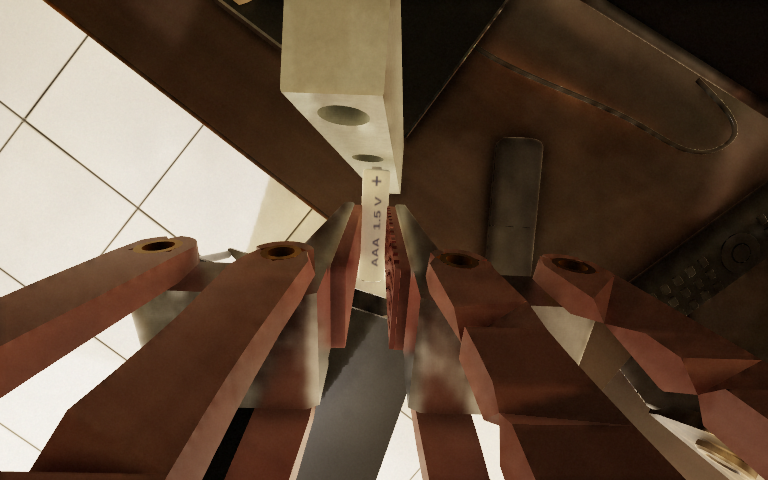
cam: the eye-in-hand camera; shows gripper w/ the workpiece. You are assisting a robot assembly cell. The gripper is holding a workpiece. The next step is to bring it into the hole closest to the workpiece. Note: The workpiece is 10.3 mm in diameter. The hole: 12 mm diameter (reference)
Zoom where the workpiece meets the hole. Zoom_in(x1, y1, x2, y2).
zoom_in(280, 110, 420, 250)
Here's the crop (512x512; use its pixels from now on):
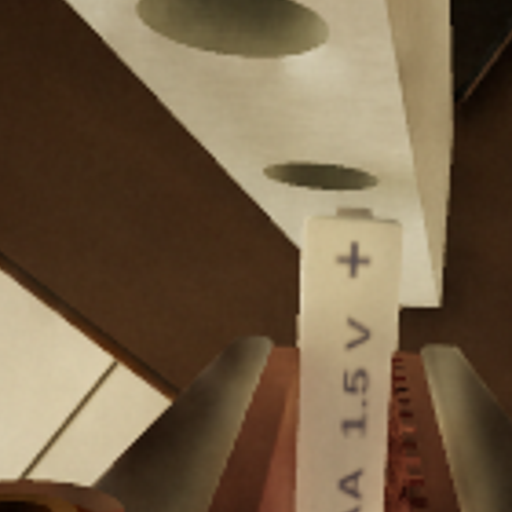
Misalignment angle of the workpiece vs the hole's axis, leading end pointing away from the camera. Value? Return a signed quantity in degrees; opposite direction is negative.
-8
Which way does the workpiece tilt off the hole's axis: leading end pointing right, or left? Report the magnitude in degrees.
Left, 1 degree
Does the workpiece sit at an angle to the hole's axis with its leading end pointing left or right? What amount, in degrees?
Left, 1 degree
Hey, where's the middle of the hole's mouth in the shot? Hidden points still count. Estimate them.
(321, 177)
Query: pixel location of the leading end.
(354, 208)
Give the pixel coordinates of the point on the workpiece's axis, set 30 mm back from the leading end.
(339, 492)
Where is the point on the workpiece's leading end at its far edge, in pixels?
(353, 210)
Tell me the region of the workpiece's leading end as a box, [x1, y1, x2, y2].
[305, 203, 404, 212]
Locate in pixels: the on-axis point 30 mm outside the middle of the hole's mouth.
(302, 466)
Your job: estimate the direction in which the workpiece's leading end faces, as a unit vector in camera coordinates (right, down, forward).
[0.06, -0.98, -0.20]
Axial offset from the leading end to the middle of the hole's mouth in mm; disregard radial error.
3.0 mm
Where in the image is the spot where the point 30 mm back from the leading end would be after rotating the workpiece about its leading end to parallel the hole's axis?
(335, 498)
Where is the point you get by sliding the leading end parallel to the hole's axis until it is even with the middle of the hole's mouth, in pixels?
(356, 178)
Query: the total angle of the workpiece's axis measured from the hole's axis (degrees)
8 degrees
